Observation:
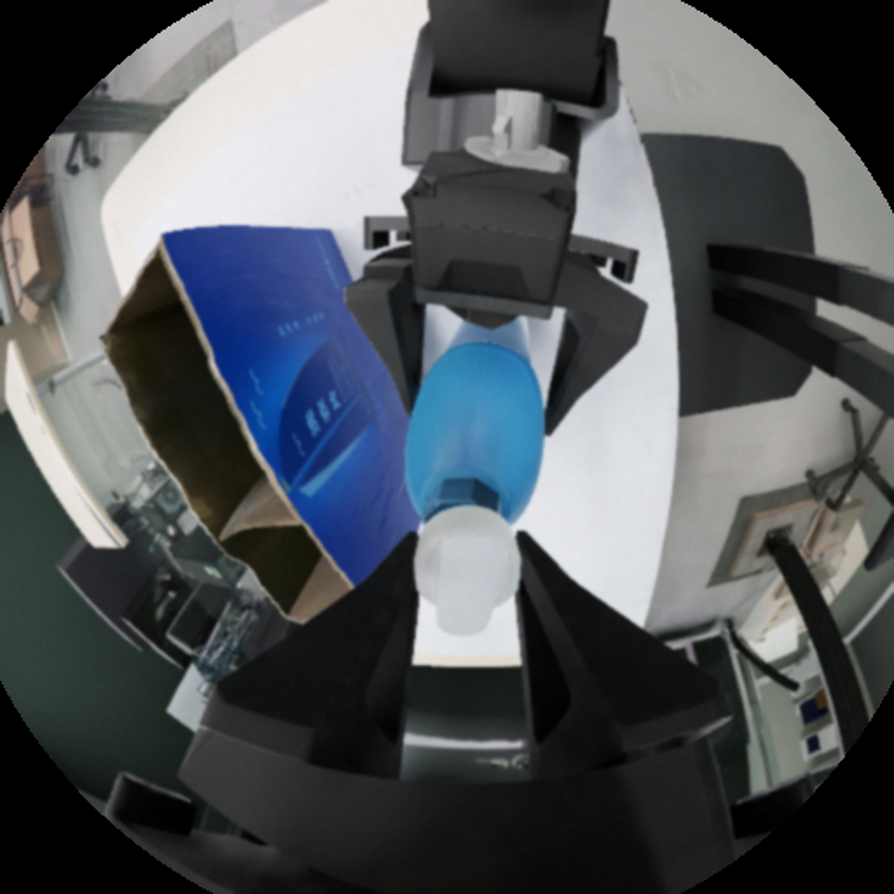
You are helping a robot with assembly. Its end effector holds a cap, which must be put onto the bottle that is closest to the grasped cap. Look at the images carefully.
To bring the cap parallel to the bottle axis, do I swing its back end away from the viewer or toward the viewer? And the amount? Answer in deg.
Away, 15 degrees
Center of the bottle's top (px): (460, 528)
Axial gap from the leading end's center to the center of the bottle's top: 0.49 cm
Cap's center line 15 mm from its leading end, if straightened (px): (460, 586)
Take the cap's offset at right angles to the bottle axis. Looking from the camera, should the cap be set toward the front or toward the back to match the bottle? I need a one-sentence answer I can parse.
It should be set toward the front.
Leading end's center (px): (467, 548)
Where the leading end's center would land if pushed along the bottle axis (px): (468, 537)
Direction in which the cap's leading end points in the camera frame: [0.04, -0.31, 0.95]
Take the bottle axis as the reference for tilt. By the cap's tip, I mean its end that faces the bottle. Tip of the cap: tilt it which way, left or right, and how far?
5° to the right
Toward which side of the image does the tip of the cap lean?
Left
